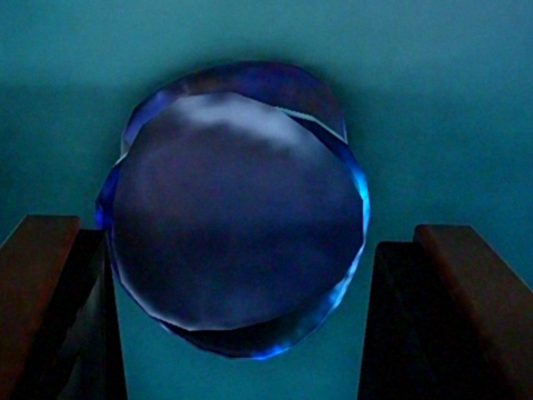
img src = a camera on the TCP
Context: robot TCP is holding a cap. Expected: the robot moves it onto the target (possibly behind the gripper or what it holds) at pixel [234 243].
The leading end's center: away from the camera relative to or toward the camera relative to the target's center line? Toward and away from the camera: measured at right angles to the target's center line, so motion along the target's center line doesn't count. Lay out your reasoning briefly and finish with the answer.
Leading end at [230, 218], target at [234, 243]
Gap along the axis ≈ 2.6 mm
Pushed straight on, it lands at [231, 206]
Its miss has a component of 37.2 px toward the camera
Scale that way ≈ 11.07 px/mm
Offset = 37.2 / 11.07 = 3.4 mm
=> Toward
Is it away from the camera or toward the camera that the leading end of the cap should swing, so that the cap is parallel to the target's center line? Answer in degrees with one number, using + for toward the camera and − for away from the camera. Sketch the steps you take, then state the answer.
Leading end at [230, 218]
10 mm back along its center line: [233, 272]
If it were straight, that would be at [229, 273]
The difference has a component of 0.5 px toward the camera
At about 13.13 px/mm, that's 0.5 / 13.13 = 0.0 mm
Its back end leans asin(0.0 / 10) = 0° that way
=> 0
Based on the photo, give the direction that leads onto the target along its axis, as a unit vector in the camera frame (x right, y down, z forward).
[0.05, -0.43, 0.90]
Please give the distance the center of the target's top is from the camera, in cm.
6.8 cm
